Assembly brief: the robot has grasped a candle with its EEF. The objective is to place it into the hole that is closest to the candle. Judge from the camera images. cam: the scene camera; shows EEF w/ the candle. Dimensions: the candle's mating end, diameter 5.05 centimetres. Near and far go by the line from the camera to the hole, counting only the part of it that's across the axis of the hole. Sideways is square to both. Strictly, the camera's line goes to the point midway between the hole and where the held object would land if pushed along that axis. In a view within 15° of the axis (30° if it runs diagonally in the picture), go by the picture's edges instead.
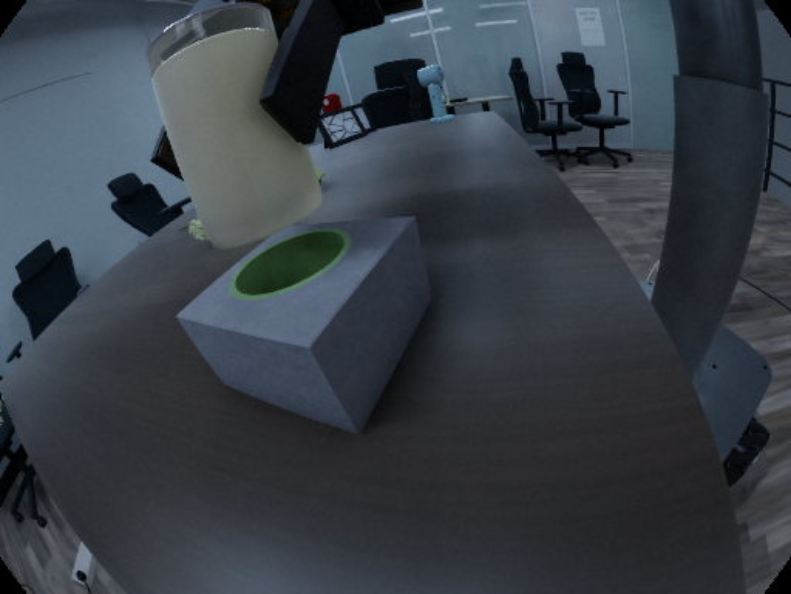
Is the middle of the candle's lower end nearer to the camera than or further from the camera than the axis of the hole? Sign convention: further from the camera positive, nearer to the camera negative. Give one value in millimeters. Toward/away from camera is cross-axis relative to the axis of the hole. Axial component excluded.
1
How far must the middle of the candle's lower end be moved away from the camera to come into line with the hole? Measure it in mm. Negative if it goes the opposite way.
-1
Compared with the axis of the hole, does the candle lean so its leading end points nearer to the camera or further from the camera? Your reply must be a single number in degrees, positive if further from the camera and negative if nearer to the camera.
-1
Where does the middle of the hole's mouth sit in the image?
x=288, y=259
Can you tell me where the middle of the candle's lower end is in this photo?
x=267, y=221
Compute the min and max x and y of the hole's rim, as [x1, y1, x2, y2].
[235, 231, 343, 294]
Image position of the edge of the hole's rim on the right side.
x=341, y=235
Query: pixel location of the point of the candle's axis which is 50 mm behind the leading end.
x=227, y=107
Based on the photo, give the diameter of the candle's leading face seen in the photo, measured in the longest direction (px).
118 px
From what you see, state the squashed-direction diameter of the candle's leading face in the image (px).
26 px
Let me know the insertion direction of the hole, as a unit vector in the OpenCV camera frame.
[0.23, 0.80, 0.56]
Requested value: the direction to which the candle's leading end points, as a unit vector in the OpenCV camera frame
[0.22, 0.81, 0.54]
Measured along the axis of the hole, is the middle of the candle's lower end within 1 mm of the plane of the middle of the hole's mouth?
no
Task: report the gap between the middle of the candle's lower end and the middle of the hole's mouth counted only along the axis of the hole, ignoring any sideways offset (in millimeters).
19 mm
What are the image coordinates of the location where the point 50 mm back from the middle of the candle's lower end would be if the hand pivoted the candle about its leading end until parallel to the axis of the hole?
x=225, y=108
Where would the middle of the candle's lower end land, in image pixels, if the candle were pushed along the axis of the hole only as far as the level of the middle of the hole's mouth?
x=283, y=260
